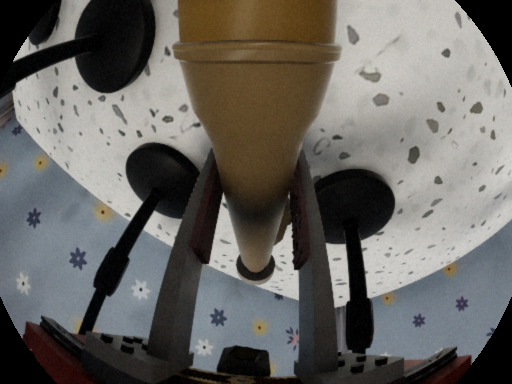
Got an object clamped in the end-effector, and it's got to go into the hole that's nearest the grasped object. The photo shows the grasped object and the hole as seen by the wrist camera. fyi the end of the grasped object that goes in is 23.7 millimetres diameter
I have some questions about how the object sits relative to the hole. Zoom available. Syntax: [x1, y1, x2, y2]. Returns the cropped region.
[220, 200, 320, 300]
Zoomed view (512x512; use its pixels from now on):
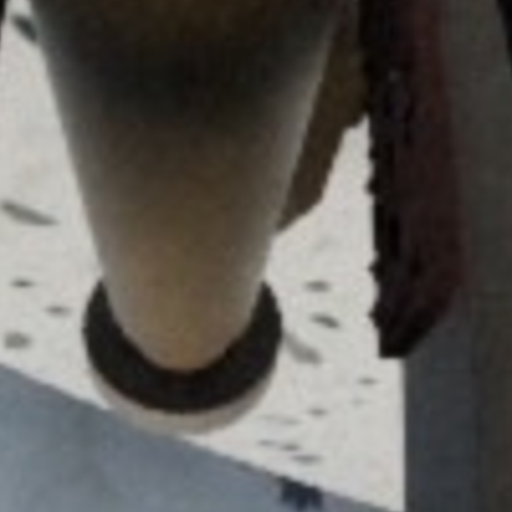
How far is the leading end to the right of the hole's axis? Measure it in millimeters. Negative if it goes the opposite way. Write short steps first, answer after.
Leading end at [182, 323], hole at [182, 323]
Gap along the axis ≈ 1.7 mm
Pushed straight in, it lands at [182, 326]
Its miss has a component of 0.3 px to the left
Scale that way ≈ 4.55 px/mm
Offset = 0.3 / 4.55 = 0.1 mm
=> -0.1
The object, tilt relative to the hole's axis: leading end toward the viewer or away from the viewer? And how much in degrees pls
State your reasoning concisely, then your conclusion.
If it were straight, the object would be seen about 26° from end-on
It's seen about 17° from end-on
Its rear end leans 26 - 17 = 9° toward the viewer, so its leading end points away from the viewer
=> away, 9 degrees
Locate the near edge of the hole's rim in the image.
[181, 374]
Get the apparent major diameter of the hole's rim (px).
113 px
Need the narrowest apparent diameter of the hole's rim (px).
98 px
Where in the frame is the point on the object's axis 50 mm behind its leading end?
[184, 238]
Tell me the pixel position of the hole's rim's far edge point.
[183, 275]
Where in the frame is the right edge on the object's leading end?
[234, 324]
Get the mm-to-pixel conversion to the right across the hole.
4.5
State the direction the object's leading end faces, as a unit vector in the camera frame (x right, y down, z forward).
[-0.01, 0.63, 0.78]
